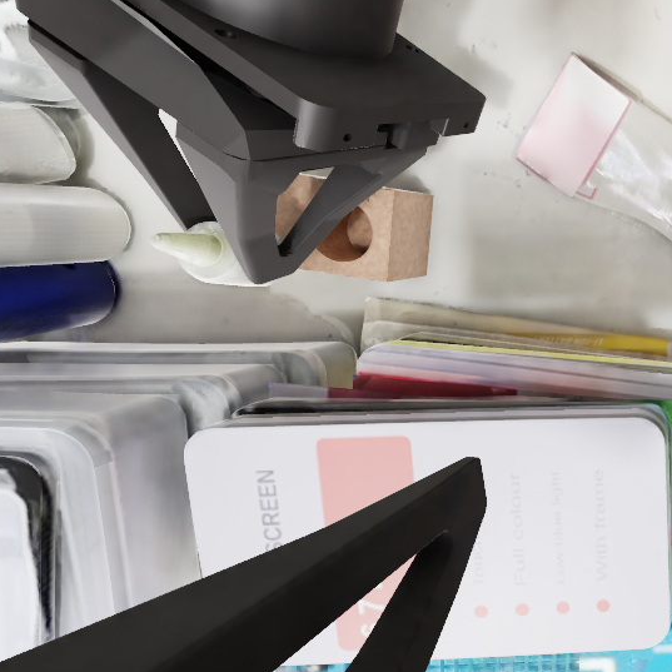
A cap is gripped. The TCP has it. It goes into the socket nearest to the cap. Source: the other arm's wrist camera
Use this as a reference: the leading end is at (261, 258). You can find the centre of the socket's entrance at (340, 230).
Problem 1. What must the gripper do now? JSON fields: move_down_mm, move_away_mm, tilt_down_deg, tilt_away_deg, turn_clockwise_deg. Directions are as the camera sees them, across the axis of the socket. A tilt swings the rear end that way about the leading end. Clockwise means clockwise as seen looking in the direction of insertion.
{"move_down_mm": -10.5, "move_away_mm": -14.3, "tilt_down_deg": 11, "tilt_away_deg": 2, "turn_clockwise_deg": 0}
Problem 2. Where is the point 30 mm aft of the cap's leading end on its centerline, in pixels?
(184, 246)
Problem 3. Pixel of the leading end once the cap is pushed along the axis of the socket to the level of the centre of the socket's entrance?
(311, 255)
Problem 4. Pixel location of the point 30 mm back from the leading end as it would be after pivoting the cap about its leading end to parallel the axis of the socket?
(182, 263)
